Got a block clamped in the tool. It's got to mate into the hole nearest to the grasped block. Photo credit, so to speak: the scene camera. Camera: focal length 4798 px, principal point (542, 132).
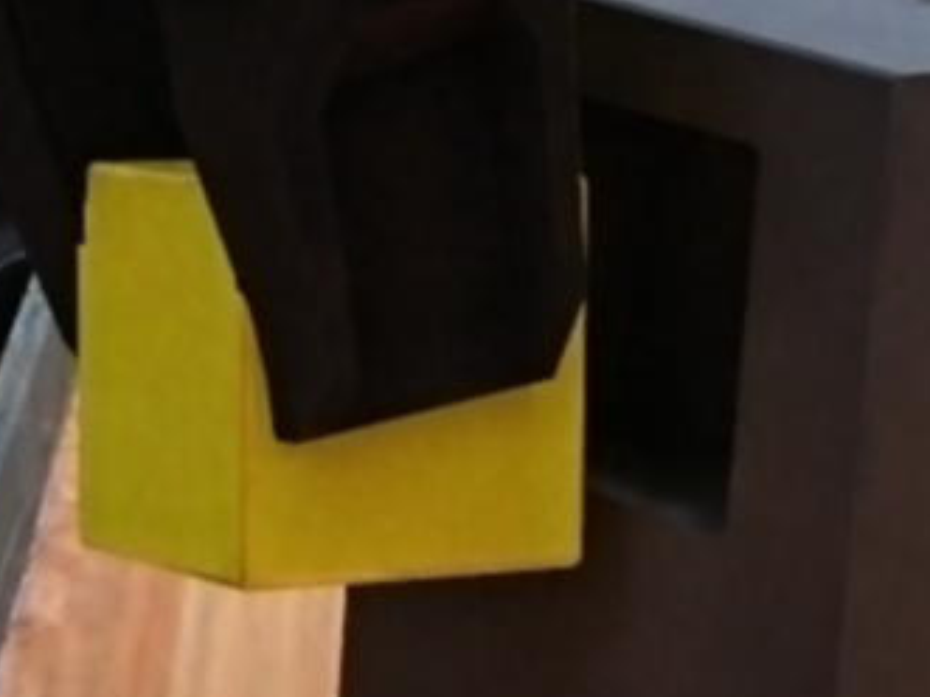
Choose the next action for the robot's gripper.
Tilt the block's back end 3 deg toward the bottom of the picture and 8 deg toward the viewer, pivoting on its leading end. Turn it 8 deg clockwise, as seen from its back end. Move the block 3 mm toward the top of the picture and 9 mm toward the viewer. Then push it straight in.

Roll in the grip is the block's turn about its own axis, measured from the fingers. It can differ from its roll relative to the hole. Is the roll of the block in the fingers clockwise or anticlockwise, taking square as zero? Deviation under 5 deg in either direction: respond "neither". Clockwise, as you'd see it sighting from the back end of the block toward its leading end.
neither

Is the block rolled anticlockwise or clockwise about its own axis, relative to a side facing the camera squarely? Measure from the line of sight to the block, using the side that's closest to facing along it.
Clockwise
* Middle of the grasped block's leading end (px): (492, 354)
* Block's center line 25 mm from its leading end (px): (205, 368)
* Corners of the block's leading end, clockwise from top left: (403, 152), (590, 173), (586, 567), (400, 523)
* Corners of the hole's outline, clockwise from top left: (515, 75), (759, 146), (726, 541), (487, 449)
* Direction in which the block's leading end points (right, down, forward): [0.85, -0.02, 0.52]
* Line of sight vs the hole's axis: 50 deg
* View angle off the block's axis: 59 deg
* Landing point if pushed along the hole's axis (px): (551, 347)
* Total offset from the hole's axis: 9 mm
